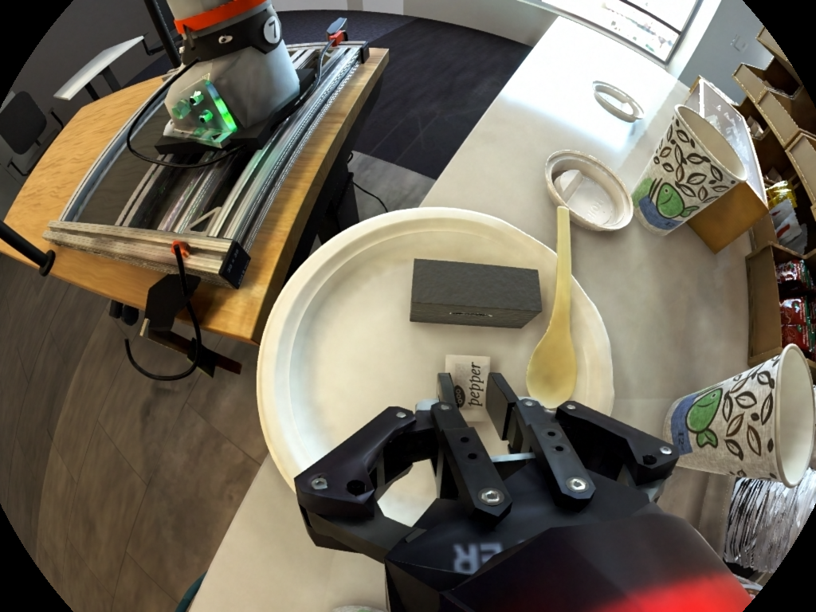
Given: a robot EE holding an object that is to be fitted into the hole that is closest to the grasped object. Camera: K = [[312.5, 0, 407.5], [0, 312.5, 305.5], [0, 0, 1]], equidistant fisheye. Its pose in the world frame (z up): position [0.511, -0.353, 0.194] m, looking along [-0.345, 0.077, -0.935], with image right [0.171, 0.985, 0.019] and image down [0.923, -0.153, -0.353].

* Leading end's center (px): (468,355)
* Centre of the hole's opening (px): (468,313)
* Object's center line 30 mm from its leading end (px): (466,407)
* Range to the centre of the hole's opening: 18.4 cm
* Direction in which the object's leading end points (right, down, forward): [0.07, -0.95, 0.30]
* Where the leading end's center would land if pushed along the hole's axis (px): (468,317)
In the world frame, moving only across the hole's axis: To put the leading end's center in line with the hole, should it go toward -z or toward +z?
+z
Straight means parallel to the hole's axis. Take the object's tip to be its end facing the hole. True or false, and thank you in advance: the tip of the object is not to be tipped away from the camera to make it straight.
False
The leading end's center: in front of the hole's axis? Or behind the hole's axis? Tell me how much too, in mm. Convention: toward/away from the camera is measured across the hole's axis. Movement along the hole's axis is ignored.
Behind, 6.4 mm
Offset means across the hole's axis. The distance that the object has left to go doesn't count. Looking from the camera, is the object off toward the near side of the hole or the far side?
Far side
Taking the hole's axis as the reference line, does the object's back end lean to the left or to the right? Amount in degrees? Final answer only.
Left, 1 degree
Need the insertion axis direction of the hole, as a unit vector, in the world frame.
[-0.97, 0.23, 0.00]
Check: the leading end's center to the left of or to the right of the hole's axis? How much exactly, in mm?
Right, 0.4 mm
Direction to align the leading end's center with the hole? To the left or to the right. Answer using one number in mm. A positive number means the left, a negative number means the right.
0.4
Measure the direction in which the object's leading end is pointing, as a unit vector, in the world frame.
[-0.97, 0.23, 0.05]
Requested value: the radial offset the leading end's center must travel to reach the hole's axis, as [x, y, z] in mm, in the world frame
[-0.4, -1.6, 6.2]
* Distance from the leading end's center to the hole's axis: 6.4 mm
